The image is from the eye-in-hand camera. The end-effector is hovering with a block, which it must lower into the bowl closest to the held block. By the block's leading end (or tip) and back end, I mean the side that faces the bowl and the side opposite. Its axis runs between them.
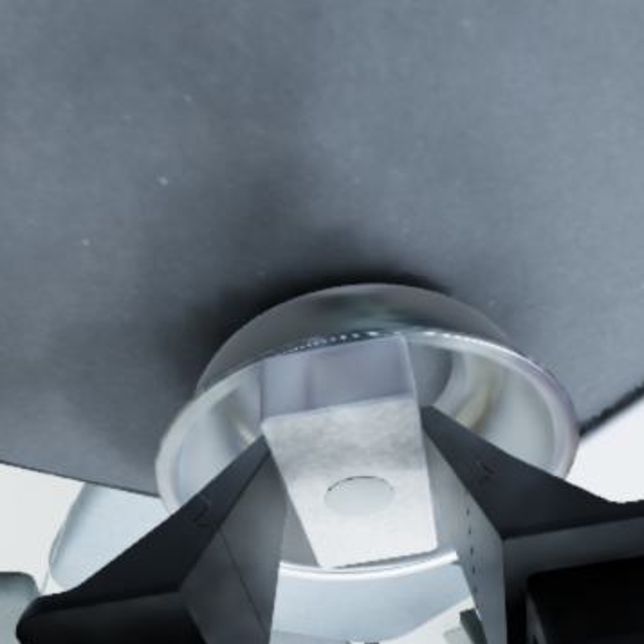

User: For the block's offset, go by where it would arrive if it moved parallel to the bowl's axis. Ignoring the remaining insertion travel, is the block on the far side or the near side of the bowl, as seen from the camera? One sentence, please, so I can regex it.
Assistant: It is on the near side.
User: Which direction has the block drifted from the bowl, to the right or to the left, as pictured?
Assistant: It has drifted to the left.
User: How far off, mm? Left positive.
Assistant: 3 mm
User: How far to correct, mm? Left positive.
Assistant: -3 mm
